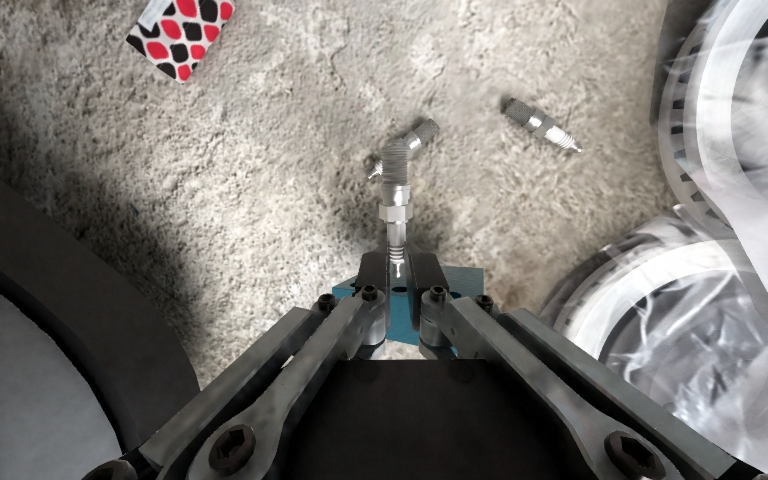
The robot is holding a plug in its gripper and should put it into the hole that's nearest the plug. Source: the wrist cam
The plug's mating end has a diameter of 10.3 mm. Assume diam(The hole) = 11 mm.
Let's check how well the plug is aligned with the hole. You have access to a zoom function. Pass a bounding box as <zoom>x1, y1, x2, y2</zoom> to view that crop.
<zoom>350, 190, 460, 300</zoom>
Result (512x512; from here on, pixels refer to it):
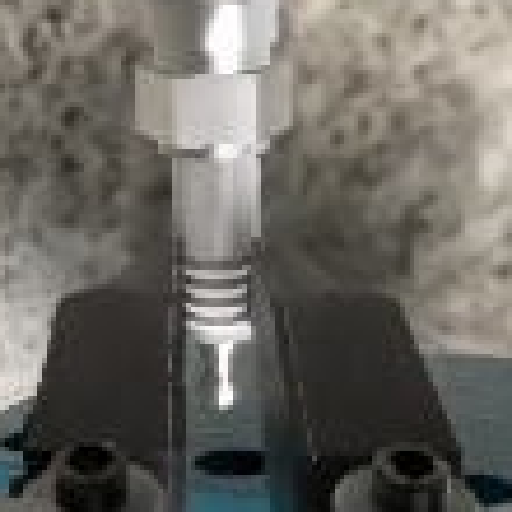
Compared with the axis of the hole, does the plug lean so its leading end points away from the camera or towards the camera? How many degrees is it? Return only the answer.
Away, 13 degrees
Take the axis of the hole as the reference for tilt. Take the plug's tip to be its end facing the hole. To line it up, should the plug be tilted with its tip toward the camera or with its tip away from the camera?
Tilt it 13° with its tip toward the camera.
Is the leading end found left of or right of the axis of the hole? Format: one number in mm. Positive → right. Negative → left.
-1.6
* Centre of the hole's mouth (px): (234, 462)
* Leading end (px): (220, 396)
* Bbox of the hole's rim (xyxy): [192, 449, 276, 477]
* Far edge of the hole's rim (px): (234, 449)
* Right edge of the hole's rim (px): (276, 461)
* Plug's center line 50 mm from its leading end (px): (211, 11)
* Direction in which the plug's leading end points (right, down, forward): [0.04, 0.94, 0.33]
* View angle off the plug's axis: 62 degrees
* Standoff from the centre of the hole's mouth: 9.1 mm
